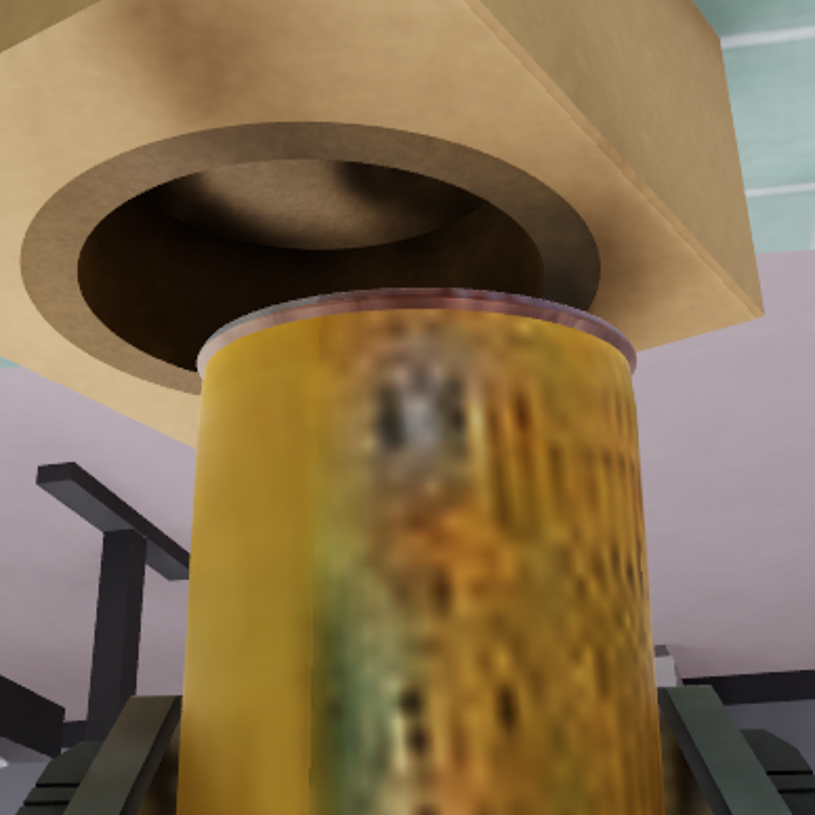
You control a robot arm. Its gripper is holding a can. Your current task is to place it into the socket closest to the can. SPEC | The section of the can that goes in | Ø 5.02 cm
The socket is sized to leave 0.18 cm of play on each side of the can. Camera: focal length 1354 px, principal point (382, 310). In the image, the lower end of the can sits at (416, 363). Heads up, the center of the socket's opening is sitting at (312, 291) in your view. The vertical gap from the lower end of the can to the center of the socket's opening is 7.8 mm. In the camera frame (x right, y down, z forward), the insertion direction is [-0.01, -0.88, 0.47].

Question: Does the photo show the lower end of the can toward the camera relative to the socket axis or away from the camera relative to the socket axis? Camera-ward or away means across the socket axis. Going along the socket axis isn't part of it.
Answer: away
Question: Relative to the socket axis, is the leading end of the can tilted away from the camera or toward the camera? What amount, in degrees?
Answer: toward, 8°
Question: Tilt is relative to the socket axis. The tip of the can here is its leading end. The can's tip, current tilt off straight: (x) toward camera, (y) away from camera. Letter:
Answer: x
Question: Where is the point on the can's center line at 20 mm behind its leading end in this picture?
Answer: (417, 535)
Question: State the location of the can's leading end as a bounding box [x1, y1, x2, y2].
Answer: [197, 285, 636, 420]
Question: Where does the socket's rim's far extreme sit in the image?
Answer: (320, 389)
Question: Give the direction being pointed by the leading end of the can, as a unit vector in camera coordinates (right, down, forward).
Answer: [0.00, -0.94, 0.34]
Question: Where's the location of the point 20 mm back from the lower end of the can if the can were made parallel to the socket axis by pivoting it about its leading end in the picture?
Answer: (420, 528)
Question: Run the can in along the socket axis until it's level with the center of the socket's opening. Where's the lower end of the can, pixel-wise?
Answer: (414, 303)
